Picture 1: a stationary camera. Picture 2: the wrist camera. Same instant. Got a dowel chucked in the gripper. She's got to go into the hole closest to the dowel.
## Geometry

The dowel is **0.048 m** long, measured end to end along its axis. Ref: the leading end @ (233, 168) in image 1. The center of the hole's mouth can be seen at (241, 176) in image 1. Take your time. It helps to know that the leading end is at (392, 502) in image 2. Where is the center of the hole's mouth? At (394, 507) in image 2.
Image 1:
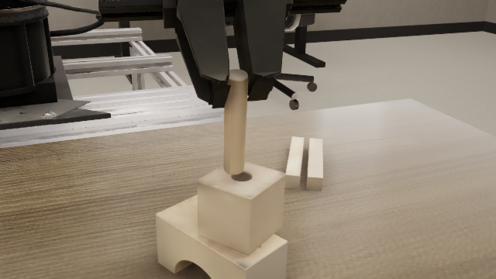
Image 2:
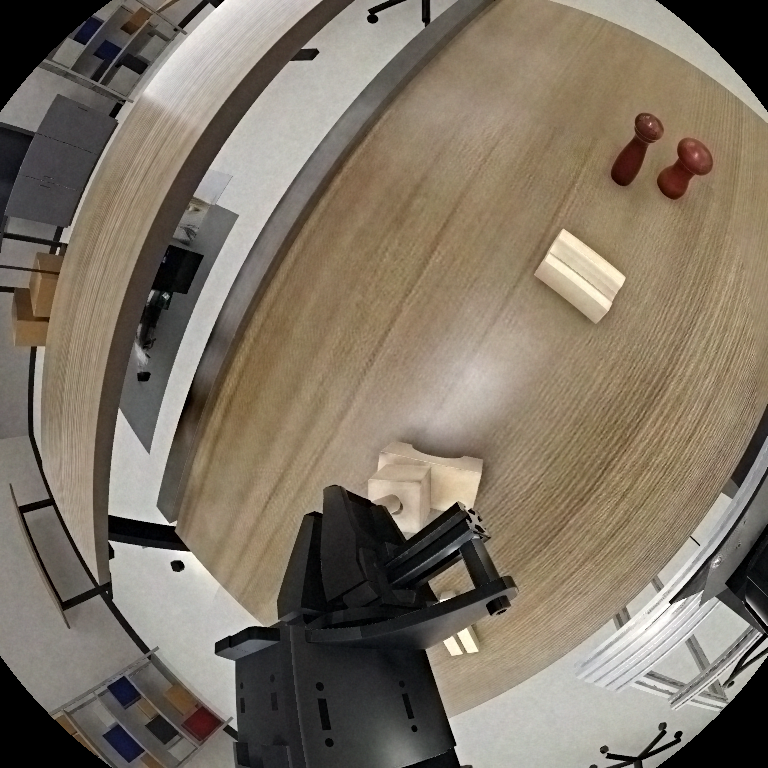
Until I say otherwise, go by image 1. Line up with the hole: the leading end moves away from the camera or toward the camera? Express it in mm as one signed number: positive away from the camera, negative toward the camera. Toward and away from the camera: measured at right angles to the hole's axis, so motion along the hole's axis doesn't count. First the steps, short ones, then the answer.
Image 1: leading end at (233, 168), hole at (241, 176)
Image 2: leading end at (392, 502), hole at (394, 507)
Let g be the gap along the axis, d the offset away from image 1's camera, and s the offset to the right in image 1
s ≈ -3.5 mm
In image 1 it looks 3.3 mm out along the axis: 0.89 g + 0.46 d = 3.3
In image 2 it looks -2.0 mm across the axis (right is positive): 0.92 d - 0.39 s = -2.0
Solving: g = 5.6 mm, d = -3.7 mm
=> 3.7

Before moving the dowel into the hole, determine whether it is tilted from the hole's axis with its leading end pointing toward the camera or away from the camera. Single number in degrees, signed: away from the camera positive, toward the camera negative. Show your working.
Leading end at (233, 168)
30 mm back along its center line: (235, 112)
If it were straight, that would be at (234, 104)
The difference has a component of 5.6 px toward the camera
At about 0.8 px/mm, that's 5.6 / 0.8 = 7.0 mm
Its rear end leans asin(7.0 / 30) = 13° that way, so its leading end points away from the camera
=> 13

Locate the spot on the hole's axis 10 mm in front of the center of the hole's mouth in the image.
(242, 156)

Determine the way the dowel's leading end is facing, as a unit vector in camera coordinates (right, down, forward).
[-0.04, 0.80, 0.59]

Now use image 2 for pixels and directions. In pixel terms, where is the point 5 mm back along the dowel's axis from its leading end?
(388, 504)

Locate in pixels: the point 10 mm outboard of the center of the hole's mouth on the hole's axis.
(388, 514)

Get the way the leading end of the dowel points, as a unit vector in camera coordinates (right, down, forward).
[0.45, 0.14, 0.88]

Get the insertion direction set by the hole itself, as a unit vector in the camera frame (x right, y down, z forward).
[0.32, -0.05, 0.95]

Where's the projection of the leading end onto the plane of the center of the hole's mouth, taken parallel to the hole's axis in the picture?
(395, 498)

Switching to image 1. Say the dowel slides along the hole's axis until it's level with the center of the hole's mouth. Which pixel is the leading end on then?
(233, 179)
